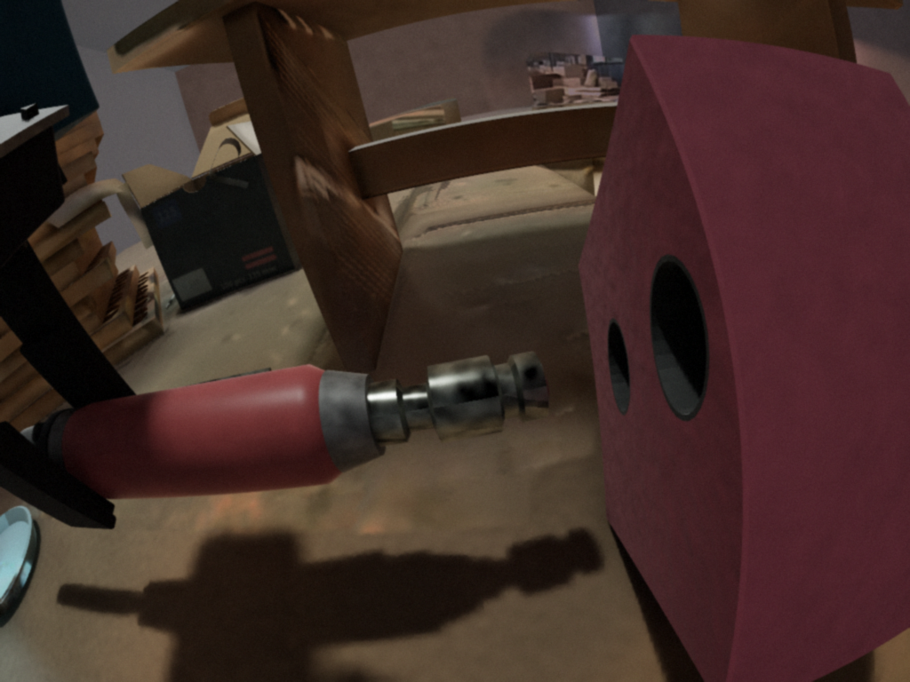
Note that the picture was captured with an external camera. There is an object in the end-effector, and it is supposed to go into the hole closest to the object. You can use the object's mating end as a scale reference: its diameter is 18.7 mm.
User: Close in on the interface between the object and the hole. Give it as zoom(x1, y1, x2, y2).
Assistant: zoom(190, 120, 710, 640)
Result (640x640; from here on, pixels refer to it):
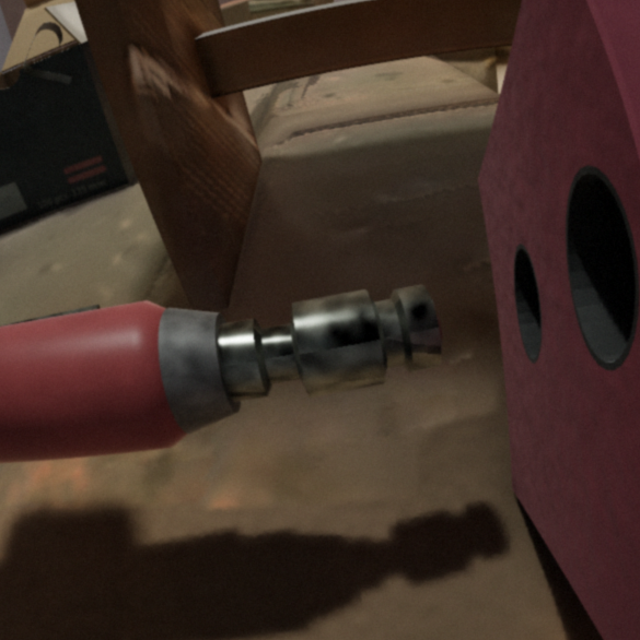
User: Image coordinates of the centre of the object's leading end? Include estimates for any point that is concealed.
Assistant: (434, 324)
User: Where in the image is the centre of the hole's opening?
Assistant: (526, 303)
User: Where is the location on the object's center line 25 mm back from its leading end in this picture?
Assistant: (295, 351)
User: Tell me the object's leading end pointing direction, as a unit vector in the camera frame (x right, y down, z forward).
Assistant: [0.98, -0.18, 0.03]
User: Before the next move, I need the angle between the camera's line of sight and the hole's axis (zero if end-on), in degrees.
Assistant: 78
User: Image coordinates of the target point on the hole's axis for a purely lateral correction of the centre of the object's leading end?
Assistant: (433, 315)
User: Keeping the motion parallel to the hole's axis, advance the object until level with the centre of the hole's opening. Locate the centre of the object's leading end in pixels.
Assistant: (527, 313)
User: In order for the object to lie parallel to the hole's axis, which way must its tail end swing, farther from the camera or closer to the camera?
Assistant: farther
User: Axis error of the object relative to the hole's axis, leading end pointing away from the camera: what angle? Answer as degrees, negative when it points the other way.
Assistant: 12
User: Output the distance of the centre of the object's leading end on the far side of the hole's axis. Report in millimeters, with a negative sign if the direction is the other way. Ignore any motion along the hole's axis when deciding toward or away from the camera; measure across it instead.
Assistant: -0.1
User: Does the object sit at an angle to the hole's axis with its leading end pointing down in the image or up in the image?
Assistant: up
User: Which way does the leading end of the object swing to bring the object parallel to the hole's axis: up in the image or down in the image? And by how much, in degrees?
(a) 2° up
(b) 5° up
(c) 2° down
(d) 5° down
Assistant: d
